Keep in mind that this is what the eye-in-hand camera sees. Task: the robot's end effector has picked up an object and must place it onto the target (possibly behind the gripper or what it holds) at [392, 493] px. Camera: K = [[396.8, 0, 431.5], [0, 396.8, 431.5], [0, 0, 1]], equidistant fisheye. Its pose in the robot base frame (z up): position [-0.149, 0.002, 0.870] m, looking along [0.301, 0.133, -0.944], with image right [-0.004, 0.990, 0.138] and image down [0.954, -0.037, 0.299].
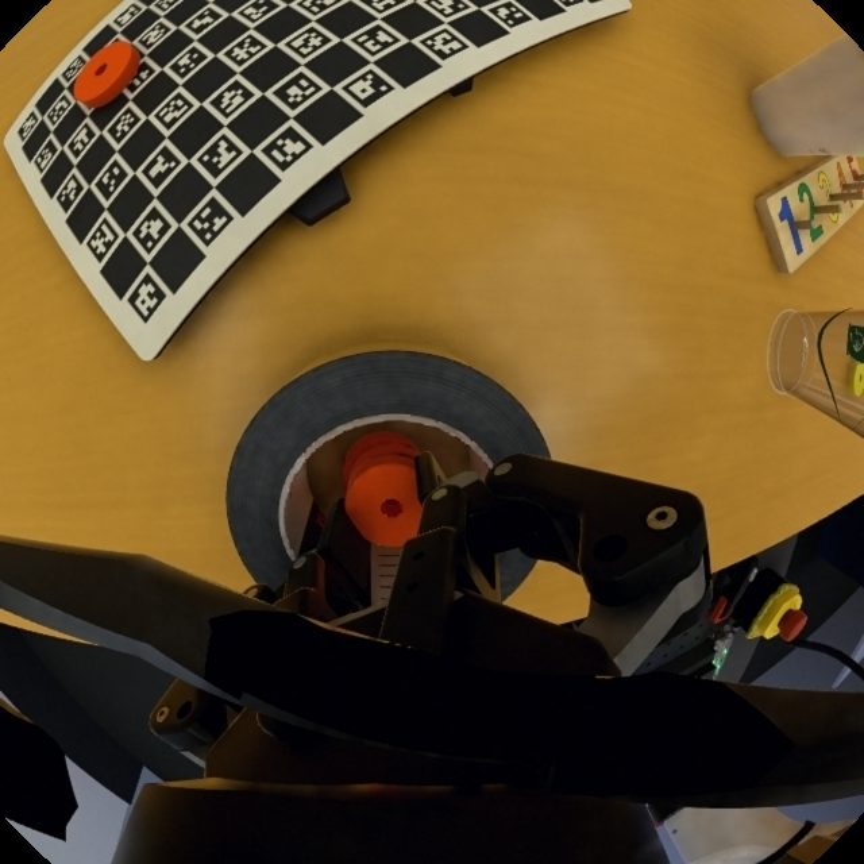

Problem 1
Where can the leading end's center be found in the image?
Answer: (392, 496)

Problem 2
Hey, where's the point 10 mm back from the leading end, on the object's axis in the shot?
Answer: (392, 508)

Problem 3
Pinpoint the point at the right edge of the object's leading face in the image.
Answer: (437, 492)

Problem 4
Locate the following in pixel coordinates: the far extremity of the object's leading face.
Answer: (396, 534)

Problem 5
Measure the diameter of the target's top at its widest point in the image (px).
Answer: 88 px

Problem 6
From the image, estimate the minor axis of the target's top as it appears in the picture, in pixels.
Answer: 78 px

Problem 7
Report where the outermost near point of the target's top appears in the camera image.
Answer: (387, 451)

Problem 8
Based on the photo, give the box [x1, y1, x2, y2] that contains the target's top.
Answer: [348, 452, 435, 531]

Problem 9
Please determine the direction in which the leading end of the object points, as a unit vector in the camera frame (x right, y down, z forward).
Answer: [-0.08, -0.30, 0.95]

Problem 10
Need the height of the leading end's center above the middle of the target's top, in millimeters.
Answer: 2.6 mm

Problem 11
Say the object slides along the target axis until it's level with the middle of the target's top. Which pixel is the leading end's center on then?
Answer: (392, 493)

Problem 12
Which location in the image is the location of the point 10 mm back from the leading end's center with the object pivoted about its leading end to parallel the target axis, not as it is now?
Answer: (393, 508)

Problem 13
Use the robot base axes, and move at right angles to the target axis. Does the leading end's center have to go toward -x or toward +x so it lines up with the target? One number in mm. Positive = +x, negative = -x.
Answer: 0.1

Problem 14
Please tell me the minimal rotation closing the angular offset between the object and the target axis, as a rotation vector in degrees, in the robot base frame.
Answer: [-3, 0, 0]

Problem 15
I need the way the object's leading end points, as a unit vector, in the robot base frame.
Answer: [0.00, 0.06, -1.00]

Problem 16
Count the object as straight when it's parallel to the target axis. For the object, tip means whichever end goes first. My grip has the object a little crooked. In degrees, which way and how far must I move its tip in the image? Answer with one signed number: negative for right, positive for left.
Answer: 3°

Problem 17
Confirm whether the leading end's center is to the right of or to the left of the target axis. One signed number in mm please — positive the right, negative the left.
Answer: 0.0
